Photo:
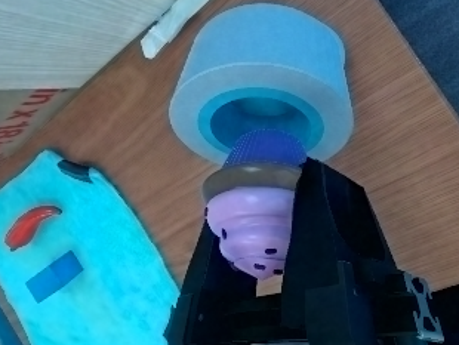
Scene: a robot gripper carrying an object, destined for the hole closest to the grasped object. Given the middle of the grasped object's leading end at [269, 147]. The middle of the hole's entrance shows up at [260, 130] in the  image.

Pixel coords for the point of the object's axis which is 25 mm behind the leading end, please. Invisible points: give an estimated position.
[266, 202]

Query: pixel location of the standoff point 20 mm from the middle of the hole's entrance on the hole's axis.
[257, 165]

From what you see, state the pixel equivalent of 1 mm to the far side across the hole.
1.1

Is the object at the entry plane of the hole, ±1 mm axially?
No

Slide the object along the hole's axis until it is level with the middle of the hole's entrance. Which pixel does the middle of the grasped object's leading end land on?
[271, 119]

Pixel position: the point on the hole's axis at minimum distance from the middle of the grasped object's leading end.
[258, 158]

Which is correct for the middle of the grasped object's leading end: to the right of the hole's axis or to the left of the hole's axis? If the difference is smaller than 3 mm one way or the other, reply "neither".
Right

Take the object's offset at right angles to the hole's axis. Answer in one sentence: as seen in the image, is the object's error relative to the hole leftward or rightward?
Its error is rightward.

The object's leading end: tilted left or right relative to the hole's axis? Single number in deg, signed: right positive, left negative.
0

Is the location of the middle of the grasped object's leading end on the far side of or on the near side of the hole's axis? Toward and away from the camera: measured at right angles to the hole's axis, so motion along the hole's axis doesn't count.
Near side

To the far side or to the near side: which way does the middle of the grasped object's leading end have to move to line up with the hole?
Far side

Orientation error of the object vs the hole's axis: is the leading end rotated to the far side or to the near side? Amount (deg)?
1 degree to the far side

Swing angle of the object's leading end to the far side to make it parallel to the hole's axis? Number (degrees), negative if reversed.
-1

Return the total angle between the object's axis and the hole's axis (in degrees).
1
